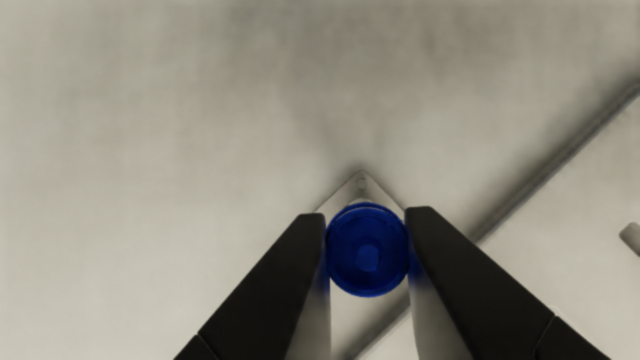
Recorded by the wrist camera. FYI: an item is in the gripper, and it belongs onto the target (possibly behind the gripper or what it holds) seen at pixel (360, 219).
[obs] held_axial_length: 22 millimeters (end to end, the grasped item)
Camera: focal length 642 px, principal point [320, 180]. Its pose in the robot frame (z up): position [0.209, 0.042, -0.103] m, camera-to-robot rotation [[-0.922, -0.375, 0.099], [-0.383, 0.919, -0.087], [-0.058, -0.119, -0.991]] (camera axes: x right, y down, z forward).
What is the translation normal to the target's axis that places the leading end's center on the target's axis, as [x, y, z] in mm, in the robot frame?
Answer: [2.7, -4.4, 0.0]
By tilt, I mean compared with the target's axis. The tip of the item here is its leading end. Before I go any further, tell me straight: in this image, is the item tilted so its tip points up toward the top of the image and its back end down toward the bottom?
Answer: Yes
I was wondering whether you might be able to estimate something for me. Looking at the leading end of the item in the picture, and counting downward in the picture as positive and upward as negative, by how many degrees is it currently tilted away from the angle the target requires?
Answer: -6°
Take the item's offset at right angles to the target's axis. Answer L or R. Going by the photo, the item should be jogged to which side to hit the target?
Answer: L
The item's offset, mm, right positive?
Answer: 0.8 mm
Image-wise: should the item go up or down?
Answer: Up
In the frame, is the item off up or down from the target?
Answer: down
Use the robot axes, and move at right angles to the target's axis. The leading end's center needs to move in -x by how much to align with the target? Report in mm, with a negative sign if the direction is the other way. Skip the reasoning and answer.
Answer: -2.7
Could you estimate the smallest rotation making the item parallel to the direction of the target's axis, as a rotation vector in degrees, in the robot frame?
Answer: [6, 2, 0]
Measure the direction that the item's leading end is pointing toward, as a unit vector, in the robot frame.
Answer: [0.04, -0.10, -0.99]
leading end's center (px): [365, 244]
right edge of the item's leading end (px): [408, 244]
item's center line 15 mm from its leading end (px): [367, 253]
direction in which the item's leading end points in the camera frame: [0.06, 0.01, 1.00]
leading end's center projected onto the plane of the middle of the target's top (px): [365, 245]
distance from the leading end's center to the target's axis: 5.1 mm
